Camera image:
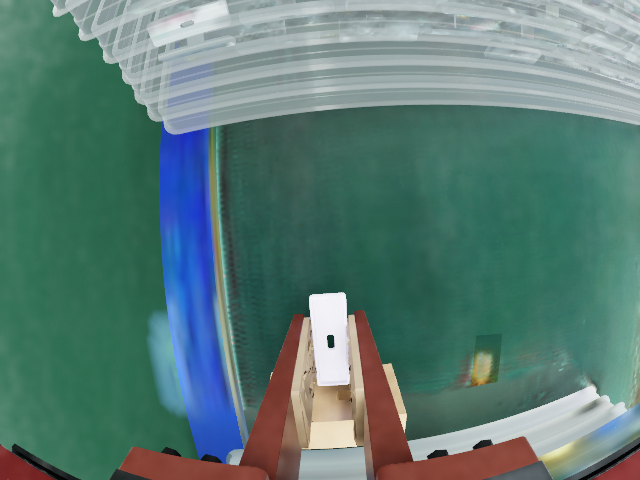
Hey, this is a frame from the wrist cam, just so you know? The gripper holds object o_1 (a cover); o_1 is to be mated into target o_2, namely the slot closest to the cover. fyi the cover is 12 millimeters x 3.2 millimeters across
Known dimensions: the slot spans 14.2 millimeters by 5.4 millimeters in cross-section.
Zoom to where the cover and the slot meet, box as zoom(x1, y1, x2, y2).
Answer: zoom(260, 280, 430, 450)
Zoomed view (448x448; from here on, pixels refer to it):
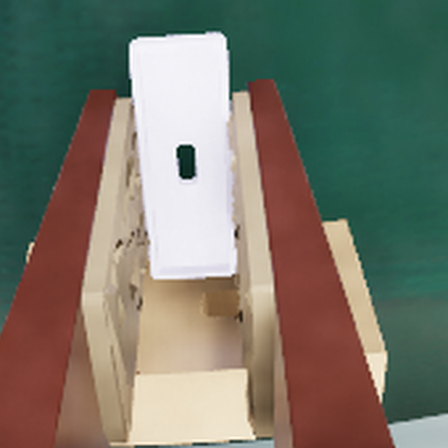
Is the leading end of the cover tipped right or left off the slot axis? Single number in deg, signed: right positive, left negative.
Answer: -1
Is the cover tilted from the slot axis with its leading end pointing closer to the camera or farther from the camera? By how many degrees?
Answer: 5 degrees closer
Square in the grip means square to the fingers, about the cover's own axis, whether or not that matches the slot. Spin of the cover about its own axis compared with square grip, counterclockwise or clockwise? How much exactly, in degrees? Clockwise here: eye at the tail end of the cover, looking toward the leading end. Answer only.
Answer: 1 degree counterclockwise
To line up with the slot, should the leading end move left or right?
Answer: right
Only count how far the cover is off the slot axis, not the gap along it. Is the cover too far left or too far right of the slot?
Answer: left
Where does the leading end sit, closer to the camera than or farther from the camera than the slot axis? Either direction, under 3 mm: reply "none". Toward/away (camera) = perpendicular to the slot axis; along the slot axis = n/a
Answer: none
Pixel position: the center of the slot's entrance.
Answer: [250, 300]
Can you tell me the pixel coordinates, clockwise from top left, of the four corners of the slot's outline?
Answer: [201, 292], [296, 283], [301, 308], [202, 317]
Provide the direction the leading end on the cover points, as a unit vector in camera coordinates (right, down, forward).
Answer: [0.08, 0.98, 0.19]
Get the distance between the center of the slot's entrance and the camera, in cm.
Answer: 12.4 cm
